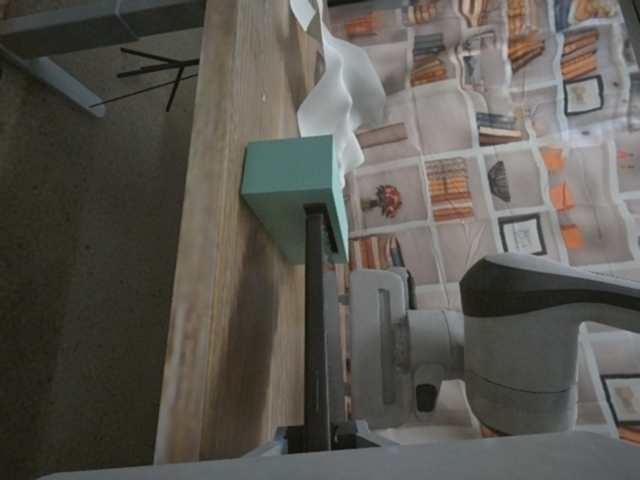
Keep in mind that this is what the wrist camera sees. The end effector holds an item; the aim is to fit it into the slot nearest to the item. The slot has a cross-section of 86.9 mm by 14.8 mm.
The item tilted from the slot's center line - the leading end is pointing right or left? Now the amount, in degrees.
Left, 2.5°
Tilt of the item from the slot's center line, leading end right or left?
Left
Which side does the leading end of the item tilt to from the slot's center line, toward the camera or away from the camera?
Away
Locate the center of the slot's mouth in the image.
(323, 232)
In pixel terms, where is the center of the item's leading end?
(322, 244)
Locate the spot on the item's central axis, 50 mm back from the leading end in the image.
(325, 303)
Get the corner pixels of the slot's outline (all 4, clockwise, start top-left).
(303, 206), (325, 205), (338, 252), (322, 252)
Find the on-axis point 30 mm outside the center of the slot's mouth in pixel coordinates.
(322, 269)
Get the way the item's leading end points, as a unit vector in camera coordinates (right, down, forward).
[-0.02, -0.79, 0.61]
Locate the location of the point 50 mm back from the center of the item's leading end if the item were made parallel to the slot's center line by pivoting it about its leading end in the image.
(321, 309)
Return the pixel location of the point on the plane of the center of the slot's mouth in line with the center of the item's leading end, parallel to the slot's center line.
(323, 231)
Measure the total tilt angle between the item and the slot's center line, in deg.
14.8°
